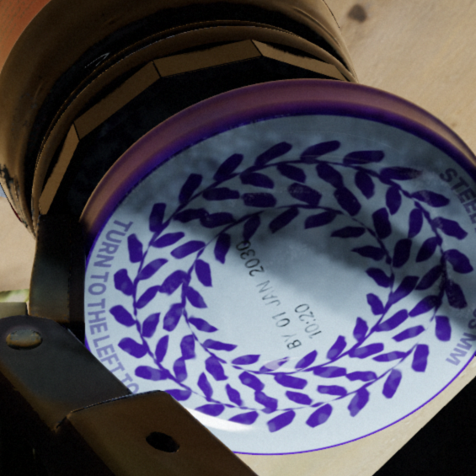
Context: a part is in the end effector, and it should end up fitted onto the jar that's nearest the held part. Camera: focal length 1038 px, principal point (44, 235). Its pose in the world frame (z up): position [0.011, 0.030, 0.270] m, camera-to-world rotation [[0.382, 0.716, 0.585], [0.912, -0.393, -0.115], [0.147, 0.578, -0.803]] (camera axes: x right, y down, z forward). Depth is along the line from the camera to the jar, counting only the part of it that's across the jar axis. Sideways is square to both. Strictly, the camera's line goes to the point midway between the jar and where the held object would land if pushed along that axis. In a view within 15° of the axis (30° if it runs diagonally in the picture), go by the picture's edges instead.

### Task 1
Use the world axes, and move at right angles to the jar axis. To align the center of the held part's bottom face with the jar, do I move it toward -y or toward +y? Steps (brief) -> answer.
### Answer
Move to the right ≈ -4.5 mm, along [-0.09, 1.00, 0.00]
Move away from the viewer ≈ -3.1 mm, along [1.00, 0.09, 0.00]
y: -4.5 × 1.0 + -3.1 × 0.09 = -4.8 mm
So: -y
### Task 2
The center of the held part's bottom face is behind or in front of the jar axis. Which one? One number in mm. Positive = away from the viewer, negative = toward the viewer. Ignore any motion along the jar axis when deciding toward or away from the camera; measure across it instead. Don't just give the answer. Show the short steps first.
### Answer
Leading end at (280, 272), jar at (222, 221)
Gap along the axis ≈ 13.9 mm
Pushed straight on, it lands at (252, 222)
Its miss has a component of 14.2 px away from the viewer
Scale that way ≈ 4.61 px/mm
Offset = 14.2 / 4.61 = 3.1 mm
So: 3.1
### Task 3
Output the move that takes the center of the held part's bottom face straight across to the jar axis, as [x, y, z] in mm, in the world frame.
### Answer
[-2.7, -4.7, 0.0]
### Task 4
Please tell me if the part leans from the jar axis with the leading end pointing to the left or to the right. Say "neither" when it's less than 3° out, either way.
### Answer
Right
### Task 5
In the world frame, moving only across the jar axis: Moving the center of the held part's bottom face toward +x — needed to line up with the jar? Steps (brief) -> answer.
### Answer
Move to the right ≈ -4.5 mm, along [-0.09, 1.00, 0.00]
Move away from the viewer ≈ -3.1 mm, along [1.00, 0.09, 0.00]
x: -4.5 × -0.09 + -3.1 × 1.0 = -2.7 mm
So: No
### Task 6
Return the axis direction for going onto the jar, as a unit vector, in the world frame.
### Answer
[0.00, 0.00, -1.00]
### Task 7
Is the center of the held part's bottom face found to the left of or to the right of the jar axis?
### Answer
Right
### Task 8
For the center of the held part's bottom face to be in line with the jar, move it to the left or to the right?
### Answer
Left
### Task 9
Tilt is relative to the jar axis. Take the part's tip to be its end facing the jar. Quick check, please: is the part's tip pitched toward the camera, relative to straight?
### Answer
No
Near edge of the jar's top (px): (149, 85)
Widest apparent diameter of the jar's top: 364 px
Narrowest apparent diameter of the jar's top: 278 px
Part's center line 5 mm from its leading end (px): (286, 290)
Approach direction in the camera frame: [-0.15, -0.58, 0.80]
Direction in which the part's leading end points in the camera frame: [0.01, -0.54, 0.84]
